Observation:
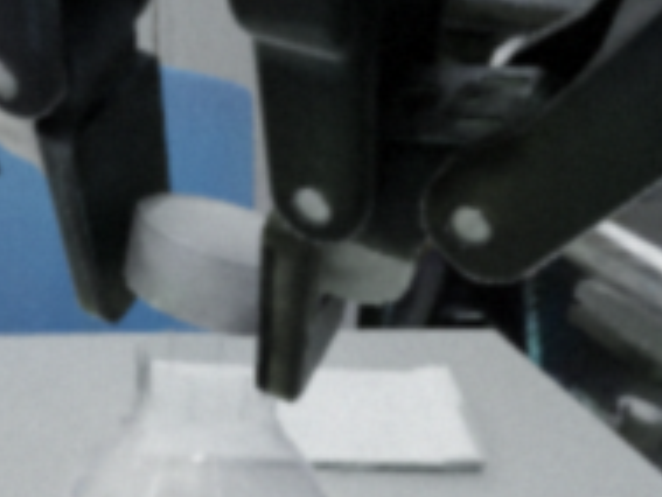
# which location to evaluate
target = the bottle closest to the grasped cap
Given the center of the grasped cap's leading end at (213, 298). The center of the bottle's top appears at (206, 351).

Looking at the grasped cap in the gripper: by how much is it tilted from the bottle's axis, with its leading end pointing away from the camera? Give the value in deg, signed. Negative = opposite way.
2

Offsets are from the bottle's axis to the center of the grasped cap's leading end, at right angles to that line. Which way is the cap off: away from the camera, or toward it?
away

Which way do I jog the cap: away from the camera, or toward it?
toward
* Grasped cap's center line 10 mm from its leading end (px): (227, 239)
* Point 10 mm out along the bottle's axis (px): (208, 294)
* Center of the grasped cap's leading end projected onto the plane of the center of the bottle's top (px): (212, 345)
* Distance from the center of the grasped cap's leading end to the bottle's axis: 3.2 mm
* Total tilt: 11°
